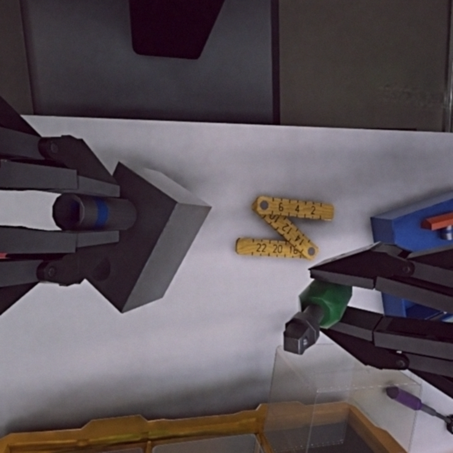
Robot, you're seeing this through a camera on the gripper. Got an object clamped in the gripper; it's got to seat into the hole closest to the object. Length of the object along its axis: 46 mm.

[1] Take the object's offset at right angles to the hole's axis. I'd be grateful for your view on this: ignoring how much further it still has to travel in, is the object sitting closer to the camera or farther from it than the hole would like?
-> closer

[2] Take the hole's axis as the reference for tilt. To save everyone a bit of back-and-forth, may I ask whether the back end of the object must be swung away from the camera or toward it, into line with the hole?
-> Away

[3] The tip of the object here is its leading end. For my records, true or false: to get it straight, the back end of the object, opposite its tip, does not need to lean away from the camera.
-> False

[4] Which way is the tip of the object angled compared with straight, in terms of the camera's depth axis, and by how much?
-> Away from the camera, 9°
